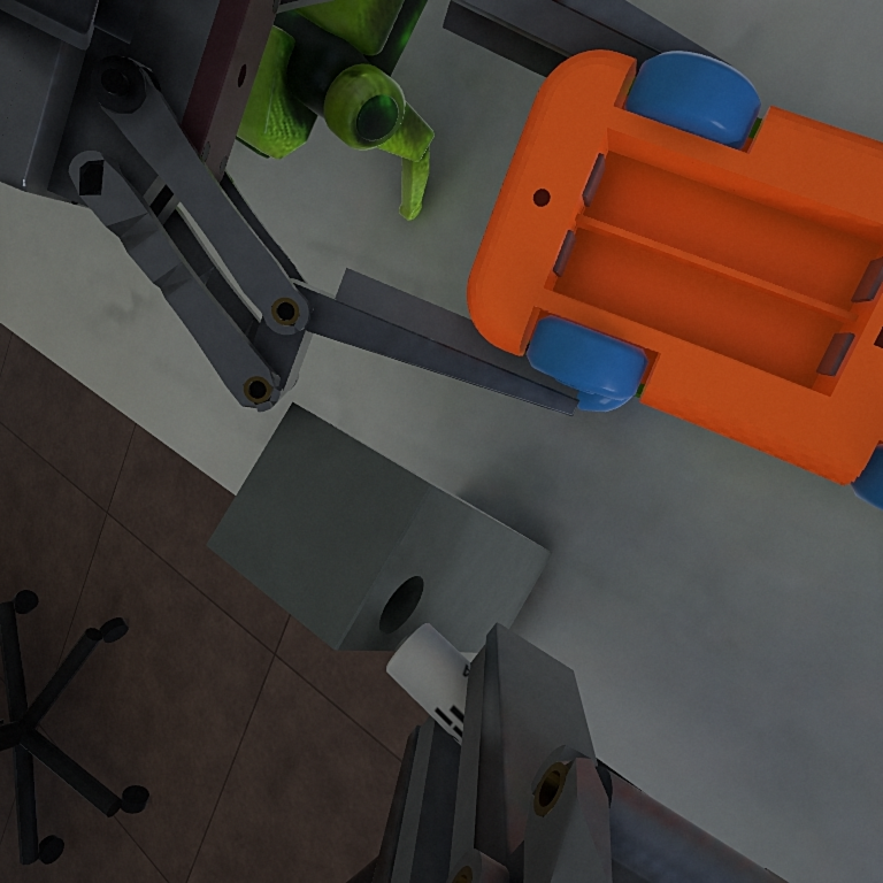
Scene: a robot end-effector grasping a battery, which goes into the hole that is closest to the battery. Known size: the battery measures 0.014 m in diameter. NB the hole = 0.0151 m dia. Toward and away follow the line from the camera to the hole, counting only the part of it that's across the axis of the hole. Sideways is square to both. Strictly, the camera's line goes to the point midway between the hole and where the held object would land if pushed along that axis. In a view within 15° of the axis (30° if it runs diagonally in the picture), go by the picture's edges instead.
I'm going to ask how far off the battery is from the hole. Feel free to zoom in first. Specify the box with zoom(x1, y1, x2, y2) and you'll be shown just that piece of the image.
zoom(290, 540, 520, 770)
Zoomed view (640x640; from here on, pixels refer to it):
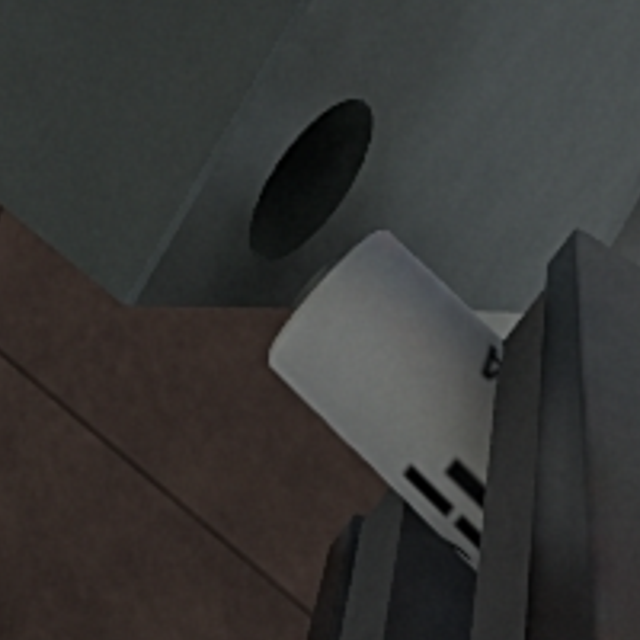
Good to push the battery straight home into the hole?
No. Swing the battery's rear end 7.0° up in the image and 13.6° towards the camera, pivoting on its leading end. Shift the battery 6.4 mm up in the image and 3.9 mm towards the camera. Then slide it straight in.
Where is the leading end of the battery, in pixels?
[314, 282]
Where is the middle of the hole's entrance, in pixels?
[312, 180]
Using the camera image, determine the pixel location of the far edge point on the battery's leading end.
[325, 286]
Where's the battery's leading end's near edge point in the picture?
[301, 278]
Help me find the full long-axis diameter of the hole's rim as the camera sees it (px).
190 px
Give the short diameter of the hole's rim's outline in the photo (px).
74 px
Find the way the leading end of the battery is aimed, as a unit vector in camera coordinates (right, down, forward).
[-0.74, -0.61, 0.28]
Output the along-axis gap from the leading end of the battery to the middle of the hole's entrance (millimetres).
3.6 mm
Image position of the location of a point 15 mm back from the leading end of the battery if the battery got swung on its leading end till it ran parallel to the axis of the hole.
[458, 391]
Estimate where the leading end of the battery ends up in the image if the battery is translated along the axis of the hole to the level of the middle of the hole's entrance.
[281, 257]
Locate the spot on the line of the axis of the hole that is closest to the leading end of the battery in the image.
[345, 204]
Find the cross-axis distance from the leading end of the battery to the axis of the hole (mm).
7.5 mm
